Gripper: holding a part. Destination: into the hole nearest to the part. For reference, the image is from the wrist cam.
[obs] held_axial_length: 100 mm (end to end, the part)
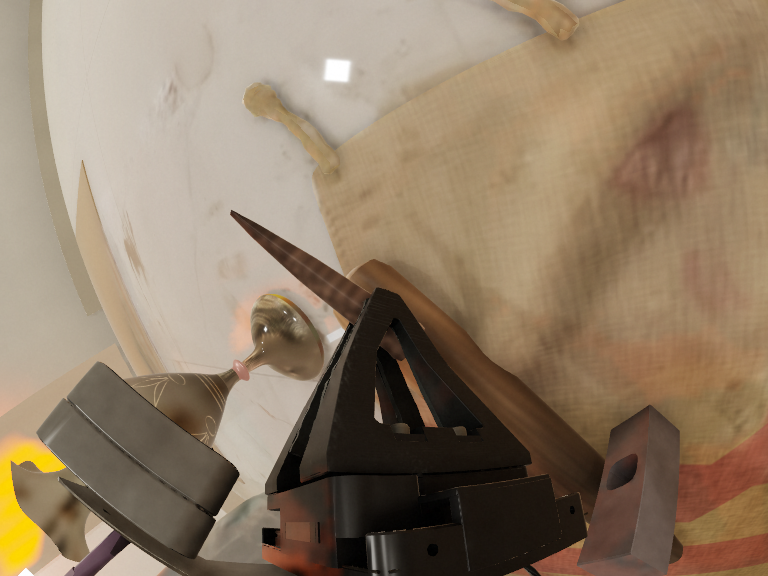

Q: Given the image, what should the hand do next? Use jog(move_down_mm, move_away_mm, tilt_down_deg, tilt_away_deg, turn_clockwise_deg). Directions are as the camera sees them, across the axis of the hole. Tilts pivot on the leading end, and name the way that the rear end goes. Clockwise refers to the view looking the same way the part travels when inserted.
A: jog(-10.7, 0.3, -2, 15, 0)
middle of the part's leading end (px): x=412, y=344
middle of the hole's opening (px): x=621, y=472
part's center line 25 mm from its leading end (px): x=364, y=310
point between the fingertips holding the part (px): x=373, y=311
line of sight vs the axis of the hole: 54°
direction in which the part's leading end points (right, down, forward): [0.81, 0.58, 0.02]
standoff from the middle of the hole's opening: 119 mm
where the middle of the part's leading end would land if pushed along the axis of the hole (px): x=608, y=490
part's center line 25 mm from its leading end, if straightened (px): x=367, y=309
